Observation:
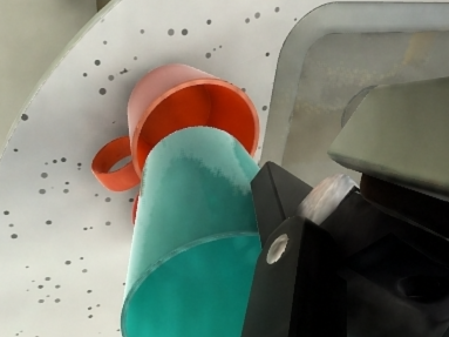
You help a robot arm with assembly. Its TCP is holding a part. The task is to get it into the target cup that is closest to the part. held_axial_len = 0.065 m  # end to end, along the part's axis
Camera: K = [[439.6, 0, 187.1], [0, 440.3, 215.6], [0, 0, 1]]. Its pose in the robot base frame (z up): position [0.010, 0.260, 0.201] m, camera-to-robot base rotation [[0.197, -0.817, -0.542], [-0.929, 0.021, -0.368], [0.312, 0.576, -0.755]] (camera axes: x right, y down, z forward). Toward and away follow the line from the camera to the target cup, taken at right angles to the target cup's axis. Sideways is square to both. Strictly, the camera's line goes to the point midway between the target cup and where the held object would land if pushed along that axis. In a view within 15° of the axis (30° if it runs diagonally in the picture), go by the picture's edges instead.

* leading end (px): (196, 176)
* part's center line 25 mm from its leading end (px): (207, 217)
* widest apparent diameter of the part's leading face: 109 px
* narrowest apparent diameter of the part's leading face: 94 px
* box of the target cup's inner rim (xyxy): [136, 84, 255, 197]
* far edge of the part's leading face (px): (221, 213)
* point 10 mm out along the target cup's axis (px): (206, 156)
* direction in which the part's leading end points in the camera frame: [-0.11, -0.56, 0.82]
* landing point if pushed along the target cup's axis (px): (165, 127)

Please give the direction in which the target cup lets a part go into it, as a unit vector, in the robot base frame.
[0.00, 0.00, -1.00]

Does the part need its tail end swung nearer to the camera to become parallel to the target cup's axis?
no

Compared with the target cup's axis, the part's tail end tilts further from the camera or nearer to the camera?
nearer

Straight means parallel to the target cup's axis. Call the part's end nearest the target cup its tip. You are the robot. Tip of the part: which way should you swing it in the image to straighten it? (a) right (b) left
b

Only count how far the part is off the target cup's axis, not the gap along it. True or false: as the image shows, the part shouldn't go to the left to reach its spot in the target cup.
True

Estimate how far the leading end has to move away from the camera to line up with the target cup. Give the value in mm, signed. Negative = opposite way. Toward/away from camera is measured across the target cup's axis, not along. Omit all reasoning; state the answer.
+16.9

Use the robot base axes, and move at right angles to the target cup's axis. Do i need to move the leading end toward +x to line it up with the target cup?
no
